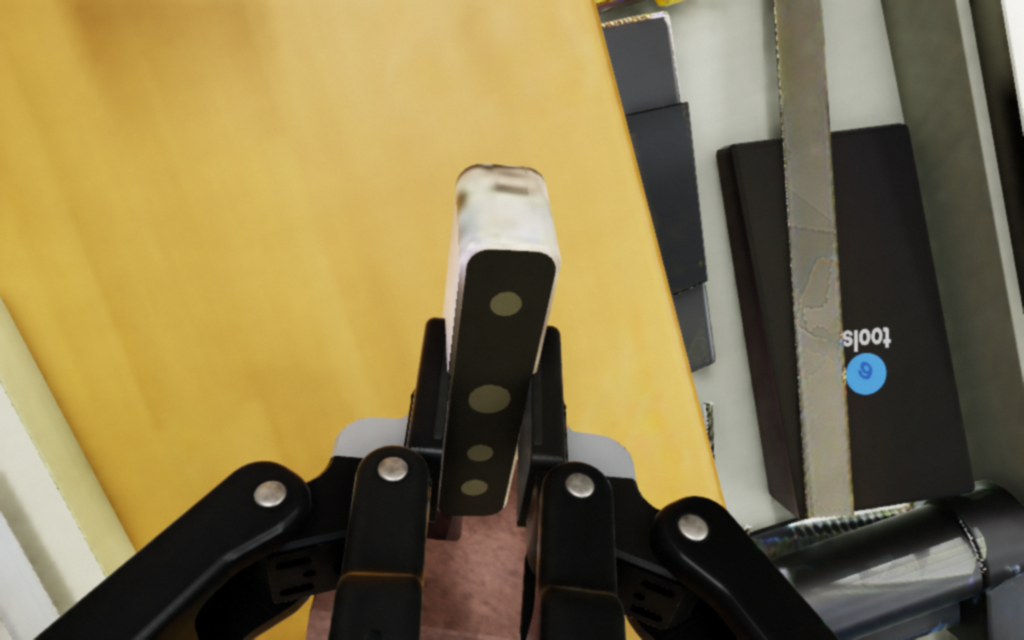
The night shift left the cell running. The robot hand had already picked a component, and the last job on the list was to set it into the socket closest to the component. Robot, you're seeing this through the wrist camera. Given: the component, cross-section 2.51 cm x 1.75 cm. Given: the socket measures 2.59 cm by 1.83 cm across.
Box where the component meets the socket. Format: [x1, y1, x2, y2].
[240, 40, 840, 640]
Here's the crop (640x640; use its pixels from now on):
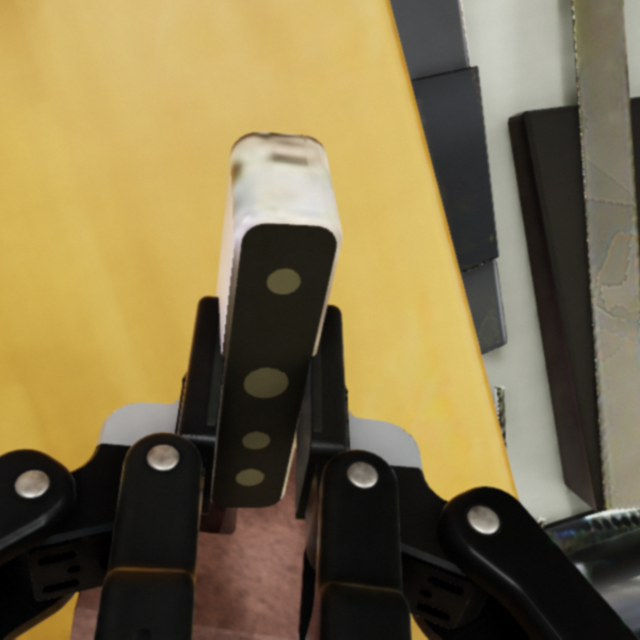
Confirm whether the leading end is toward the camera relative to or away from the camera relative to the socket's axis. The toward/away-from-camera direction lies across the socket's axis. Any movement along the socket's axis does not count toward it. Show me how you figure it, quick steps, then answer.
Leading end at (241, 463), socket at (202, 489)
Gap along the axis ≈ 16.9 mm
Pushed straight in, it lands at (227, 511)
Its miss has a component of 15.2 px toward the camera
Scale that way ≈ 3.13 px/mm
Offset = 15.2 / 3.13 = 4.9 mm
Answer: toward
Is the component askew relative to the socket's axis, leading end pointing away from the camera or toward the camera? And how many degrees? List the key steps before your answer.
If it were straight, the component would be seen about 45° from end-on
It's seen about 36° from end-on
Its tail end leans 45 - 36 = 9° toward the camera, so its leading end points away from the camera
Answer: away, 9 deg
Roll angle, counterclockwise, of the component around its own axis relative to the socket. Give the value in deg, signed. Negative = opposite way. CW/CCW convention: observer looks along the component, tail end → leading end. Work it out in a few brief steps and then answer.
Across its leading end, its midline runs from (209, 463) to (272, 464)
Matched to the socket, that would run from (210, 460) to (272, 467)
So it's rolled about 7° counterclockwise
Answer: +7
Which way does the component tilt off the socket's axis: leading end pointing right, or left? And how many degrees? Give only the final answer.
right, 5 deg
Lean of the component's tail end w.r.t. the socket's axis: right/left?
left
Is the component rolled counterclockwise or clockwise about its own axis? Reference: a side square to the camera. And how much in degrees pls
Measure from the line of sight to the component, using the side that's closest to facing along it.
counterclockwise, 10 deg
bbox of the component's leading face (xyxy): [209, 421, 276, 510]
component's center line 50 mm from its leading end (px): (265, 309)
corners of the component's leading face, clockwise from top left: (209, 421), (269, 422), (276, 510), (210, 510)
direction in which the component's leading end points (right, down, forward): [-0.13, 0.73, 0.67]
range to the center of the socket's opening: 20.8 cm
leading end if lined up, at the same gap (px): (214, 441)
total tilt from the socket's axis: 10 deg
